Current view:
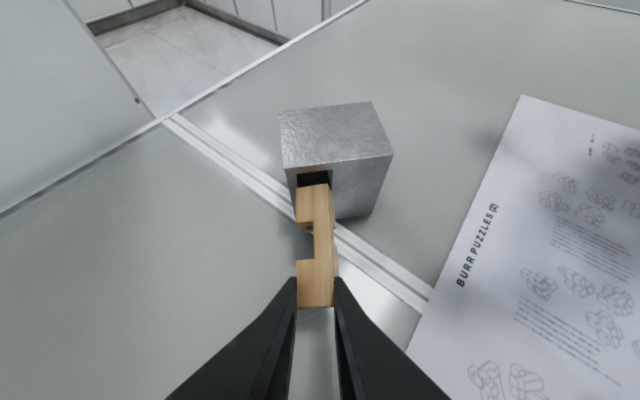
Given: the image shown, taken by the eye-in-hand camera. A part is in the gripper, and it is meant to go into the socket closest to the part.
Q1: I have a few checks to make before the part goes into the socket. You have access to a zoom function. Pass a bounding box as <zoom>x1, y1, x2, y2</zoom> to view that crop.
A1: <zoom>210, 110, 380, 280</zoom>
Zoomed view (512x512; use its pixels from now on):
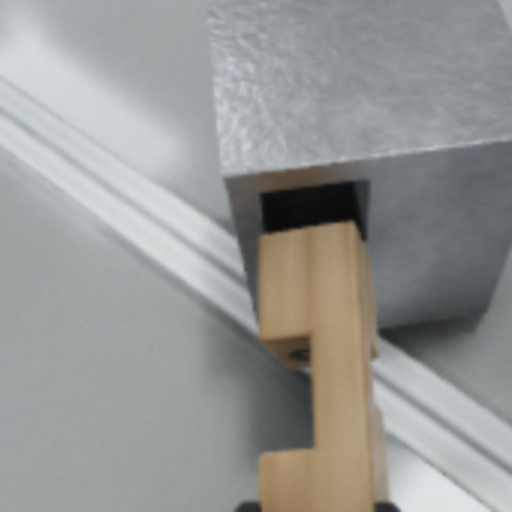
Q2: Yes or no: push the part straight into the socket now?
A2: No. Tilt the part's back end 7 degrees right and 6 degrees closer to the camera, pivoting on its leading end. Twist it 13 degrees clockwise, as seen from its back end. Shift the part 5 mm closer to the camera. Then push it straight in.
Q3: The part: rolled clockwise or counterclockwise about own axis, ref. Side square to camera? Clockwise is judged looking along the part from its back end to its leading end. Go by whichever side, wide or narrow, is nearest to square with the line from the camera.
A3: counterclockwise
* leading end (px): (317, 247)
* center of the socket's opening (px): (315, 220)
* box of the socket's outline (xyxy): [255, 178, 370, 256]
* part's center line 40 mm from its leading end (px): (325, 454)
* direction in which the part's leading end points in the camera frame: [-0.04, -0.90, 0.43]
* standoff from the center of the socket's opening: 3 mm
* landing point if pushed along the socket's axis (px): (315, 235)
